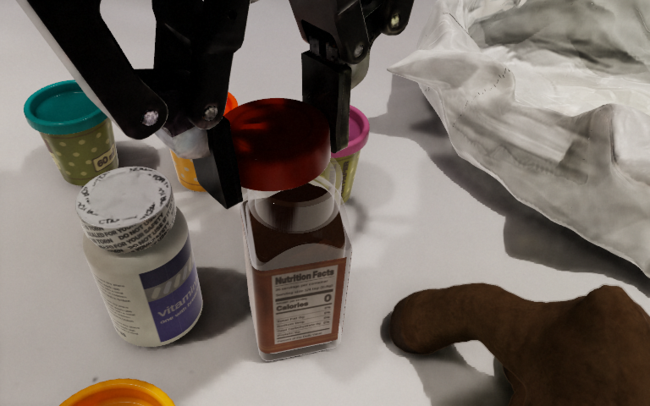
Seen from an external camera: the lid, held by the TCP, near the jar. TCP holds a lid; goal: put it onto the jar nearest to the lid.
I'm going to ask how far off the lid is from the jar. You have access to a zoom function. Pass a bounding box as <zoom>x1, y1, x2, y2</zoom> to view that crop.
<zoom>100, 40, 360, 300</zoom>
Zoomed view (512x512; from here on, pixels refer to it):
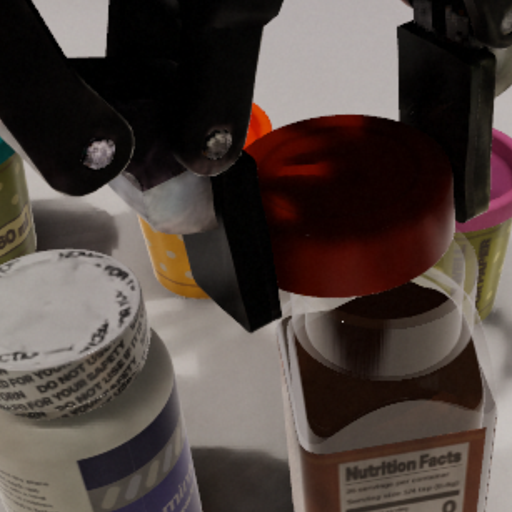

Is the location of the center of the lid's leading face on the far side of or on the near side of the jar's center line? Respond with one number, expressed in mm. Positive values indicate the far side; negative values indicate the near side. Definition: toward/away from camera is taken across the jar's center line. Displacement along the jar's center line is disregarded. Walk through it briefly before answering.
Lower end at (345, 228), jar at (383, 261)
Gap along the axis ≈ 4.7 mm
Pushed straight on, it lands at (345, 245)
Its miss has a component of 15.9 px to the far side
Scale that way ≈ 3.2 px/mm
Offset = 15.9 / 3.2 = 5.0 mm
So: 5.0

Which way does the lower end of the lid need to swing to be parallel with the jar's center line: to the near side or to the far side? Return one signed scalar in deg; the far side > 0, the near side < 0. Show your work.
If it were straight, the lid would be seen about 51° from end-on
It's seen about 54° from end-on
Its back end leans 54 - 51 = 3° to the far side, so its lower end points to the near side
So: 3

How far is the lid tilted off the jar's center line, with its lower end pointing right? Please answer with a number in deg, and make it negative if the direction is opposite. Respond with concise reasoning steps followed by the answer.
Lower end at (345, 228)
10 mm back along its center line: (340, 186)
If it were straight, that would be at (344, 187)
The difference has a component of 3.4 px left
At about 5.19 px/mm, that's 3.4 / 5.19 = 0.7 mm
Its back end leans asin(0.7 / 10) = 4° that way, so its lower end points right
So: 4
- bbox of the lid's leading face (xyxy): [234, 167, 455, 299]
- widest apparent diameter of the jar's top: 191 px
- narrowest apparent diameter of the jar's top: 125 px
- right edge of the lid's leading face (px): (455, 221)
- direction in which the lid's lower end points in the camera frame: [0.02, 0.75, 0.66]
